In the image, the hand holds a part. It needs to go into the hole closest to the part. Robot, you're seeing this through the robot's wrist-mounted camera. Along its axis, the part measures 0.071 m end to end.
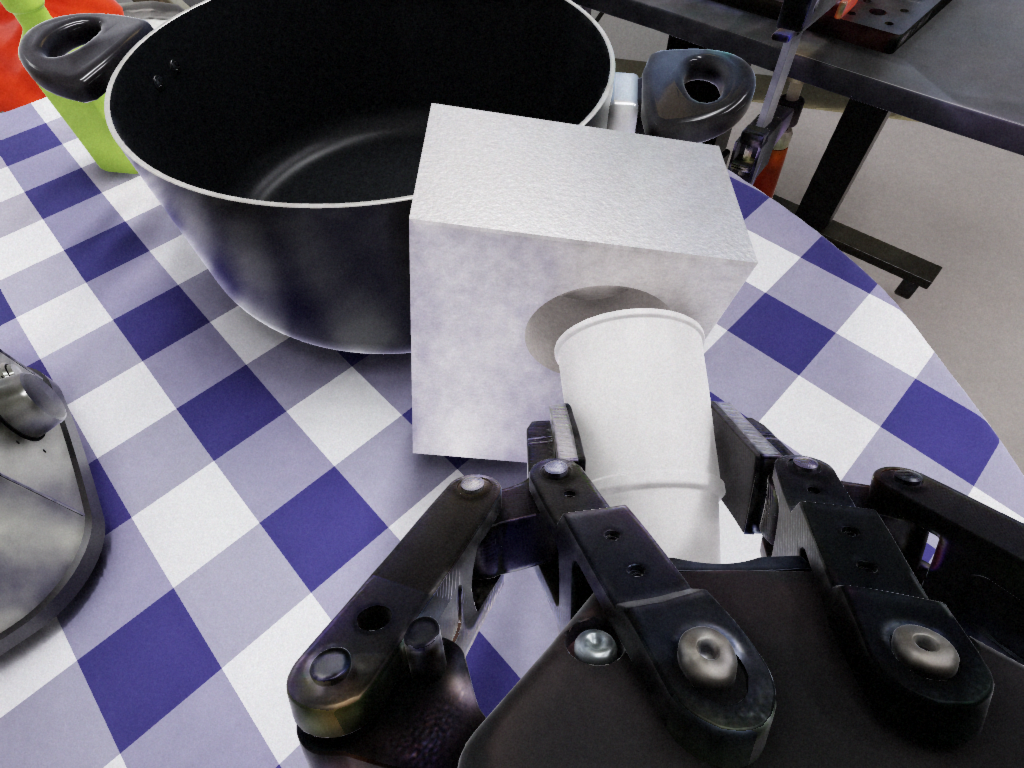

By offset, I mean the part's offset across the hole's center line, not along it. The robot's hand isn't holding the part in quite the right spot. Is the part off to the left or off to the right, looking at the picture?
It's off to the right.
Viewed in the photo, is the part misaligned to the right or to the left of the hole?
Right
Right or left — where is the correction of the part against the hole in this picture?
Left
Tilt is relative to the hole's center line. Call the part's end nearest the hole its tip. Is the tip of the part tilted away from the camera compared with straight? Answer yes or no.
no
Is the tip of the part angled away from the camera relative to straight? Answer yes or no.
no
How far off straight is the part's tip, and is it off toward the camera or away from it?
10°, toward the camera
